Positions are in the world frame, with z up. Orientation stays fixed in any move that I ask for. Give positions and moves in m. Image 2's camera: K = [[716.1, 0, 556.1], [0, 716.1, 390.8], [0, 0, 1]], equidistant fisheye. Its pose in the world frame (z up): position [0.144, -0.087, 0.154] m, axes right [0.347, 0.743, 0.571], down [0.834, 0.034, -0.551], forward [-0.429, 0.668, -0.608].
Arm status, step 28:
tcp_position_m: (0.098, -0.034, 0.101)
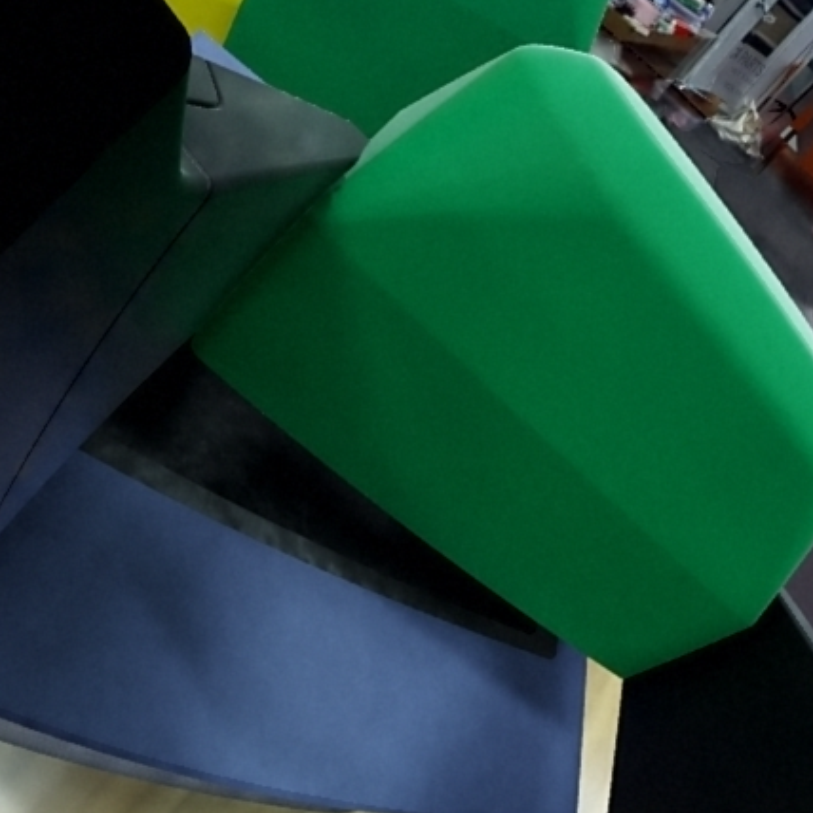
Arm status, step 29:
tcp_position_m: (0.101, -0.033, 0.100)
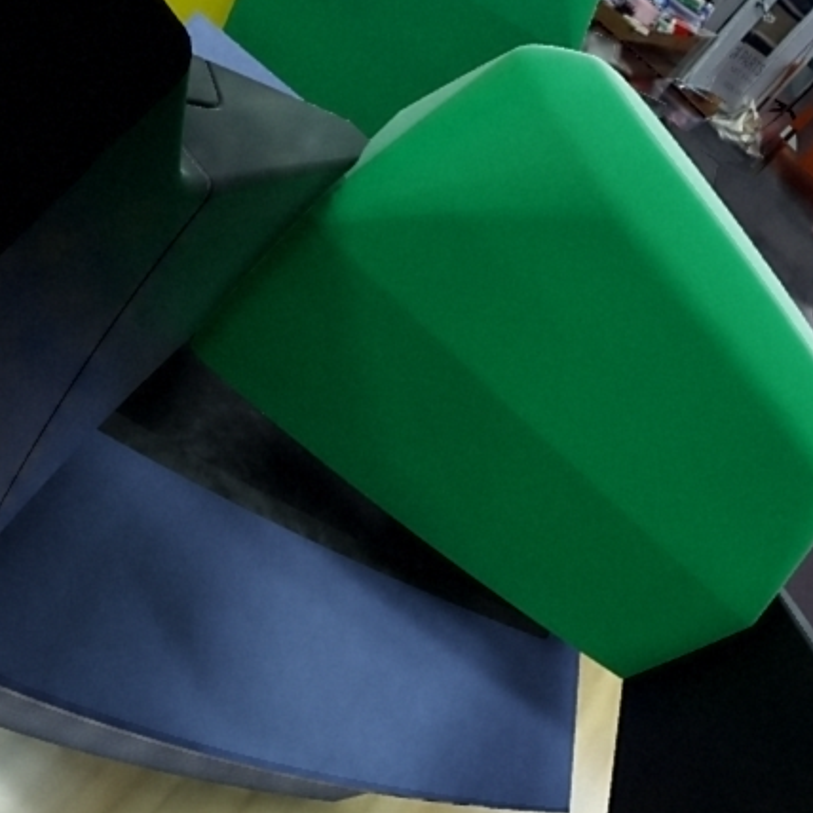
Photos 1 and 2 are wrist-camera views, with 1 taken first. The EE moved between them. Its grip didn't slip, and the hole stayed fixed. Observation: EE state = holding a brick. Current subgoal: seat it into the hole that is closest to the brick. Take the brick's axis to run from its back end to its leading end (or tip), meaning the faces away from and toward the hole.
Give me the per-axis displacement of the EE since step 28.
(0.003, 0.001, -0.001)
